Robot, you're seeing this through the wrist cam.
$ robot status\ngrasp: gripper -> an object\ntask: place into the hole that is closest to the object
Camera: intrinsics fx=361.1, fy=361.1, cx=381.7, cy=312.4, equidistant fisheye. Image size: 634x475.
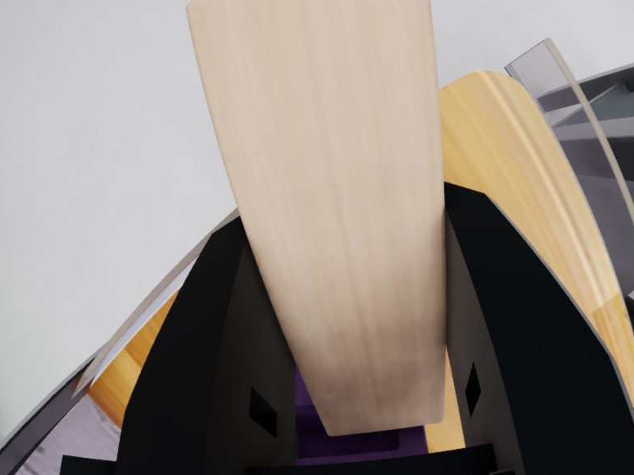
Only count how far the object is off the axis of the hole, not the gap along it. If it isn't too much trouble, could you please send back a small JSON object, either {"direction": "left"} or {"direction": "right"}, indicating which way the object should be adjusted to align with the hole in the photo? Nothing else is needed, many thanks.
{"direction": "left"}
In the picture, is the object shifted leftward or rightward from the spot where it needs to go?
It's shifted rightward.
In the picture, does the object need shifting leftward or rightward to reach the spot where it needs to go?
It needs shifting leftward.
